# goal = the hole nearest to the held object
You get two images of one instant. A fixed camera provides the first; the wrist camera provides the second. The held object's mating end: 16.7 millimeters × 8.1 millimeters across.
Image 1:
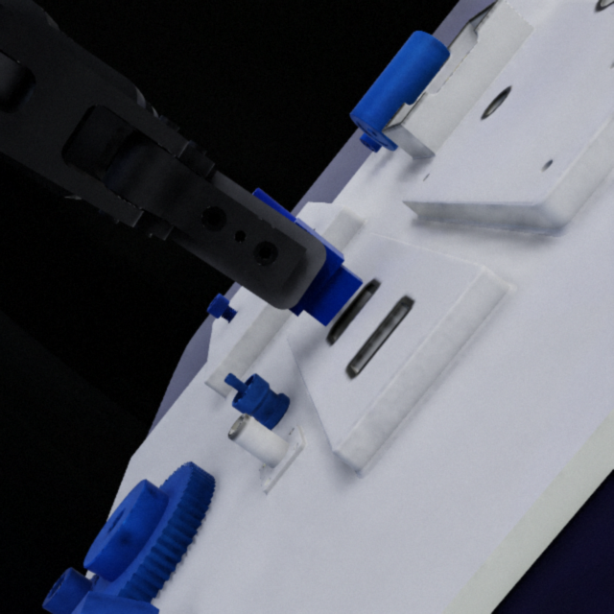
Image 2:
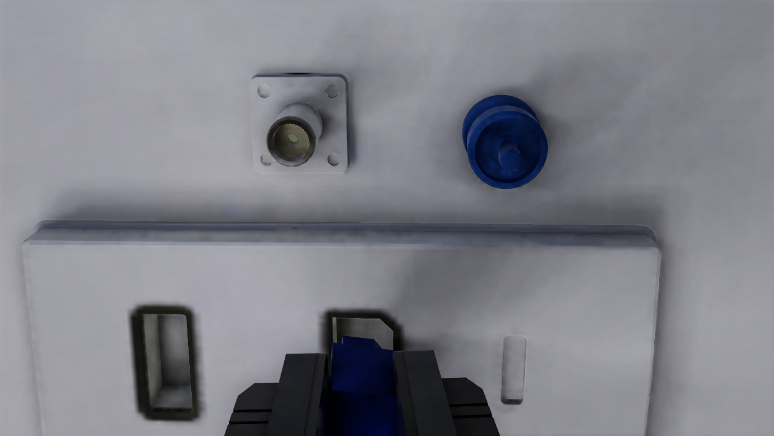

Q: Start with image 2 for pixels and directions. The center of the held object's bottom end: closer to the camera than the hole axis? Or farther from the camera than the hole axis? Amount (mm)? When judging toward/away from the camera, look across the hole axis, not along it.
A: Farther, 0.6 mm
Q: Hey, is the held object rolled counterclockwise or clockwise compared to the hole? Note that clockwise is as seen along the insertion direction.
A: Clockwise
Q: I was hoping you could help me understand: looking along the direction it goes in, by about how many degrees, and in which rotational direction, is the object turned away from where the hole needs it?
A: 8° clockwise
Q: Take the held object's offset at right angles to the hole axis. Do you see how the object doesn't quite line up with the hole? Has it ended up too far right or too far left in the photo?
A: It's ended up too far left.
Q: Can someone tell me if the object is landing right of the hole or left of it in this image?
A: It's landing left of it.
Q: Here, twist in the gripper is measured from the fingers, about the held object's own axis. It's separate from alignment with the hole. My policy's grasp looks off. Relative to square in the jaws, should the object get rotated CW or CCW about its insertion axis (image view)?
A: CCW
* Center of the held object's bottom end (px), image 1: x=344, y=302
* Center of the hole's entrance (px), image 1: x=352, y=311
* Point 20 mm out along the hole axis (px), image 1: x=299, y=269
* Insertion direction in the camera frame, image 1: [0.78, 0.60, 0.19]
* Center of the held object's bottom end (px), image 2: x=358, y=378
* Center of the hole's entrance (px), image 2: x=363, y=367
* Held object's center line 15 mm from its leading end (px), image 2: x=359, y=419
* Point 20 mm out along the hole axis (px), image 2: x=357, y=420
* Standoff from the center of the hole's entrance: 3.7 mm
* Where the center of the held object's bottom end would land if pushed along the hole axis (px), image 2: x=359, y=369
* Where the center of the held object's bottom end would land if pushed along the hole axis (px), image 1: x=353, y=310
